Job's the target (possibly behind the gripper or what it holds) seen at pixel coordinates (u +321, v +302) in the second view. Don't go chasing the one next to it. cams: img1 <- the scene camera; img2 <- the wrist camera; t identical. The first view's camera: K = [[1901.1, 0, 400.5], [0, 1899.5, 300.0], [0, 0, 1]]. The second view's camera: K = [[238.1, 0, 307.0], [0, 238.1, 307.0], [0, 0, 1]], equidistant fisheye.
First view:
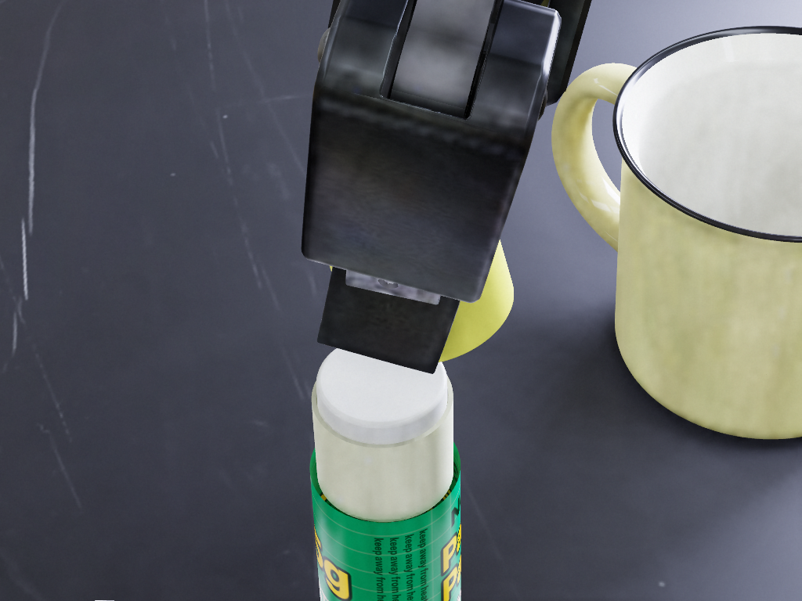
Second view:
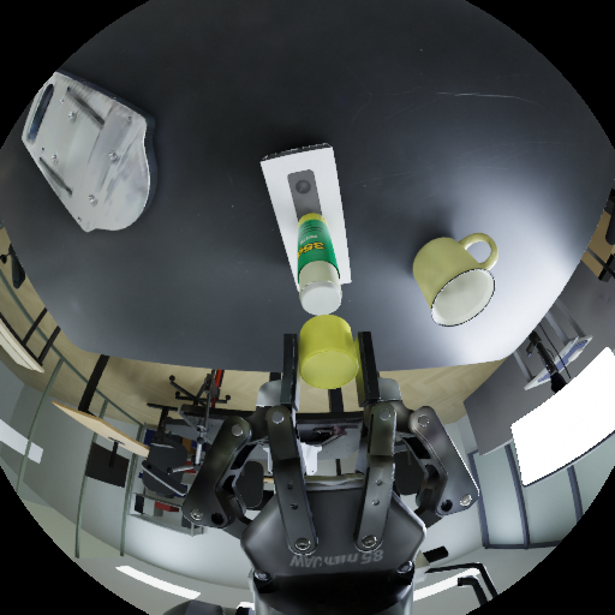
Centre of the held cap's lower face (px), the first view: [432, 307]
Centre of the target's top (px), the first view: [381, 377]
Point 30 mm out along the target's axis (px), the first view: [376, 258]
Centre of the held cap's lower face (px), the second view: [325, 335]
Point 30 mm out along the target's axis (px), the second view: [325, 340]
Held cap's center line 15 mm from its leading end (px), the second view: [327, 352]
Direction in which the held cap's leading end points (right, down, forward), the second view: [0.00, -0.52, 0.85]
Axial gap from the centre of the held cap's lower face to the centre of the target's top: 19 mm
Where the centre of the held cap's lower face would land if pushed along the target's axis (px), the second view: [323, 313]
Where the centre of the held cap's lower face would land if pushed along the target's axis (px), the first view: [433, 380]
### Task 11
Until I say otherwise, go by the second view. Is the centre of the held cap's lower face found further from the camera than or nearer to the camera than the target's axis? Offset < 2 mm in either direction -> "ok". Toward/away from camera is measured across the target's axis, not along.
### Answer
Further
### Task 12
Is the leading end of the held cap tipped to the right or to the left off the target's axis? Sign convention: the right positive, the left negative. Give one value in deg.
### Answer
0
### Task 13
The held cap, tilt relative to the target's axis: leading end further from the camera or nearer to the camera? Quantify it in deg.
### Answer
13° further
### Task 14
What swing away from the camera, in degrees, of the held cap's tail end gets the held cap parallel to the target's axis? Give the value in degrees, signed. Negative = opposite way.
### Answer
13
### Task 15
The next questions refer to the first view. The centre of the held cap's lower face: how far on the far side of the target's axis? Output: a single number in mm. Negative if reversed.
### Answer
-1
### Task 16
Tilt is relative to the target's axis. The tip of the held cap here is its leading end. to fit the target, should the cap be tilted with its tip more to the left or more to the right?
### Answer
left
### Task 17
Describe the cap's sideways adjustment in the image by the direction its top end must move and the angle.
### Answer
Right, 13°
